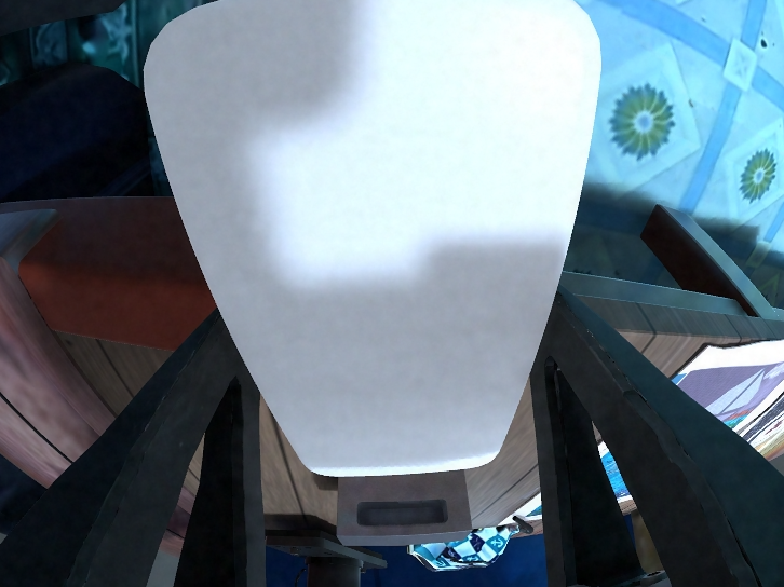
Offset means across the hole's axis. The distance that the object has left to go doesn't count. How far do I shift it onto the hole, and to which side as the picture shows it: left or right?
3.7 mm to the right
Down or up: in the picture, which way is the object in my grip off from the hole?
down
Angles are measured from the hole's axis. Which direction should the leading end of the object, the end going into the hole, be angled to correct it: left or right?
left
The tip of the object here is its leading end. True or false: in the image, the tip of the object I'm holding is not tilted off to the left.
True
